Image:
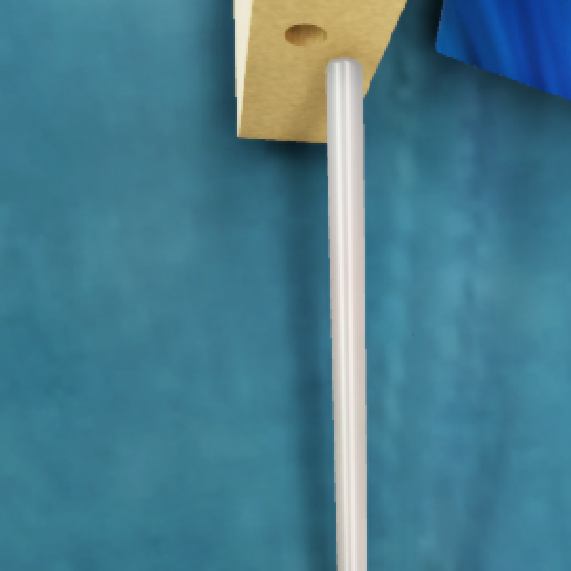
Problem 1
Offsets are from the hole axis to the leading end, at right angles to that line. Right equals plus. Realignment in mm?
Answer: -6 mm
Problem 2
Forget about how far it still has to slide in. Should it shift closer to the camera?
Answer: Yes
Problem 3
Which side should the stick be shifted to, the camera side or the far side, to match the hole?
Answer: The camera side, 4 mm.
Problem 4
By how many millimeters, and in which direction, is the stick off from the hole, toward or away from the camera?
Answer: 4 mm away from the camera
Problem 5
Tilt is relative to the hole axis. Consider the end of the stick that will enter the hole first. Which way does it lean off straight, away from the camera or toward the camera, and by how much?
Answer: Toward the camera, 8°
